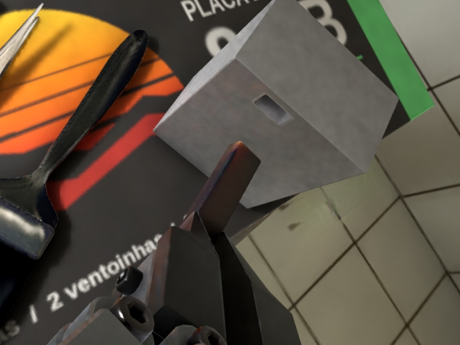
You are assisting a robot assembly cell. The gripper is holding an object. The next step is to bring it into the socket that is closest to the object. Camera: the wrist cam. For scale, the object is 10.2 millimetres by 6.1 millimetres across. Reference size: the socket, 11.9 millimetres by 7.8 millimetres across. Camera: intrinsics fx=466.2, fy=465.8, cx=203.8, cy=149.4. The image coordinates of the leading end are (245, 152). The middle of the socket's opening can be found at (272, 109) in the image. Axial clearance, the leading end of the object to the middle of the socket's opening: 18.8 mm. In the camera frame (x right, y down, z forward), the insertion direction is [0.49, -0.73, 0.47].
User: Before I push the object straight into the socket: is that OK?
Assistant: Not yet. Turn the object 9 degrees anticlockwise, as seen from its tail end. Then push it straight in.

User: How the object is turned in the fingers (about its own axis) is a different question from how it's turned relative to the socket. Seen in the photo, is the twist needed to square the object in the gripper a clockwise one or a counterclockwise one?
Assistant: It's a counterclockwise twist.

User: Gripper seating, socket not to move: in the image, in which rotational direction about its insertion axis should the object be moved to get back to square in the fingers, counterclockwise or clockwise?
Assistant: Counterclockwise

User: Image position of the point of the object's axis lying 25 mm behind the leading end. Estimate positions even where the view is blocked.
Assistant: (207, 217)

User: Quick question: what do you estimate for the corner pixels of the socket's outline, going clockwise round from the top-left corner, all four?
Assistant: (253, 102), (265, 93), (292, 117), (279, 125)

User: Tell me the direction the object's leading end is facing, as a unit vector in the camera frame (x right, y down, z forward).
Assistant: [0.47, -0.75, 0.47]

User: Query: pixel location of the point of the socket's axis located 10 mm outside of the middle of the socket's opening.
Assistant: (259, 131)

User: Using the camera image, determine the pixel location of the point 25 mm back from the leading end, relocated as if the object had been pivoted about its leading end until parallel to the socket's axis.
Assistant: (206, 216)

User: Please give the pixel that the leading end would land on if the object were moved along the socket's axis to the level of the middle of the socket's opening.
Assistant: (271, 109)

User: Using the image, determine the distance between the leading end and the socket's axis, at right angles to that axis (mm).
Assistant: 0.4 mm
